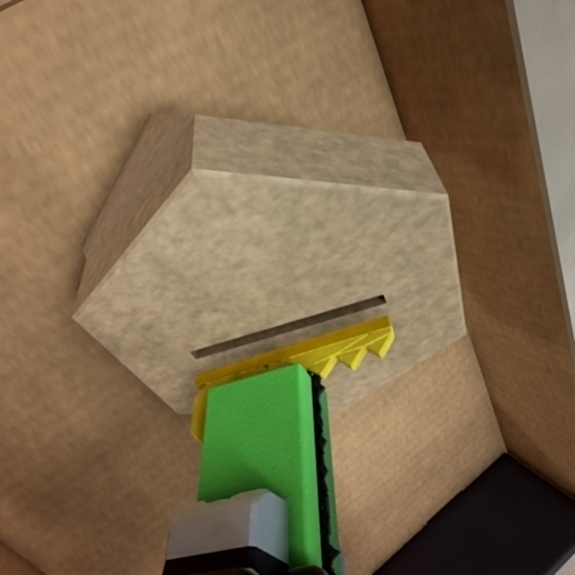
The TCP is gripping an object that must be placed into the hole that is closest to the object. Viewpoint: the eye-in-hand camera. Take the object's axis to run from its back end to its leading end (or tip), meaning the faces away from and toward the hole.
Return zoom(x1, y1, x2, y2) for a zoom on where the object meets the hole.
zoom(100, 200, 440, 540)
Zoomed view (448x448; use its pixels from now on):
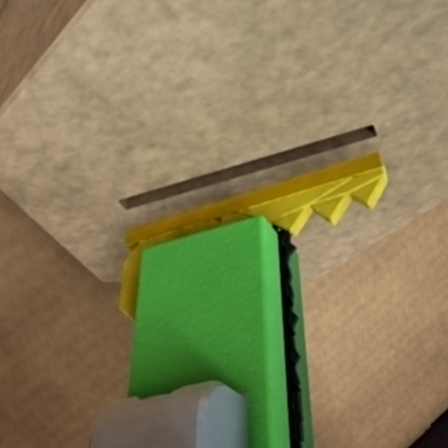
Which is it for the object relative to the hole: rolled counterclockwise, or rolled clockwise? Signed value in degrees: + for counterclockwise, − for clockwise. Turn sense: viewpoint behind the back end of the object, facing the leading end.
6
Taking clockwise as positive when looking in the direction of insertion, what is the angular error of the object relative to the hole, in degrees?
-6°
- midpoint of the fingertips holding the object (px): (223, 253)
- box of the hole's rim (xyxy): [117, 124, 377, 210]
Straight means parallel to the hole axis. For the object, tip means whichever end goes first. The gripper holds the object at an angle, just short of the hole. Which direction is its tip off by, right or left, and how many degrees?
Right, 4 degrees
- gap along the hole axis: 6.7 mm
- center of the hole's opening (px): (243, 169)
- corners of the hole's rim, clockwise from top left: (117, 200), (373, 124), (377, 136), (125, 210)
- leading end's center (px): (247, 196)
